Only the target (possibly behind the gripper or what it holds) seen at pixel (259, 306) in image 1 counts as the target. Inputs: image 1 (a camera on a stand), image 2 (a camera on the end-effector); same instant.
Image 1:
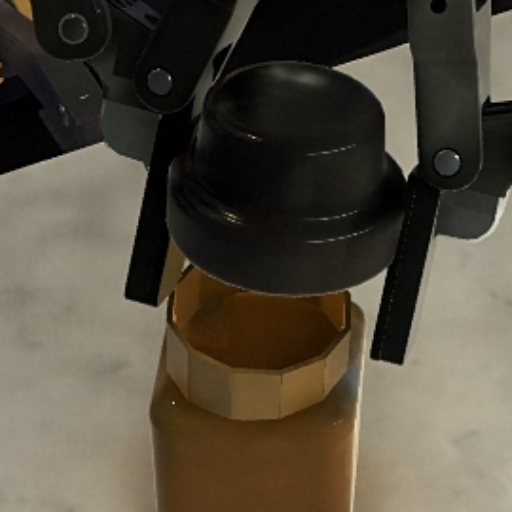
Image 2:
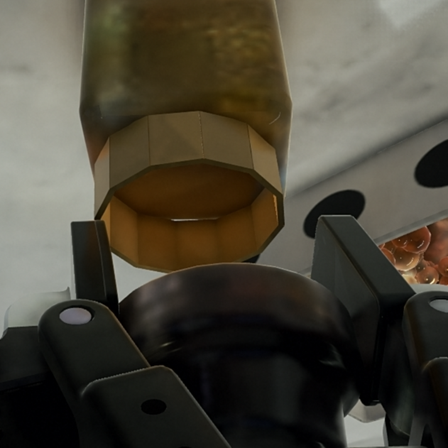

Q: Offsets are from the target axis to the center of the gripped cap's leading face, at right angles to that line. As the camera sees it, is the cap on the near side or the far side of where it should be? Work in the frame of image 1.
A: the near side
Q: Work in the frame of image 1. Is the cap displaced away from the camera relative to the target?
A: No
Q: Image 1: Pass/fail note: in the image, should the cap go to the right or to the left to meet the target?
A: To the left
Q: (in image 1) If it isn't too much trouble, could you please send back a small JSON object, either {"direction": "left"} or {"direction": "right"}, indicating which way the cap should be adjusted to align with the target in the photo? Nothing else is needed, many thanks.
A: {"direction": "left"}
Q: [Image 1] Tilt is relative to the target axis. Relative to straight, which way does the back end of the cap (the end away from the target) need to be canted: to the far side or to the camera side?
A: Camera side
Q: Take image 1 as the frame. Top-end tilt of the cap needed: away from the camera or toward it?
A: The top end needs tilting 7° toward the camera.
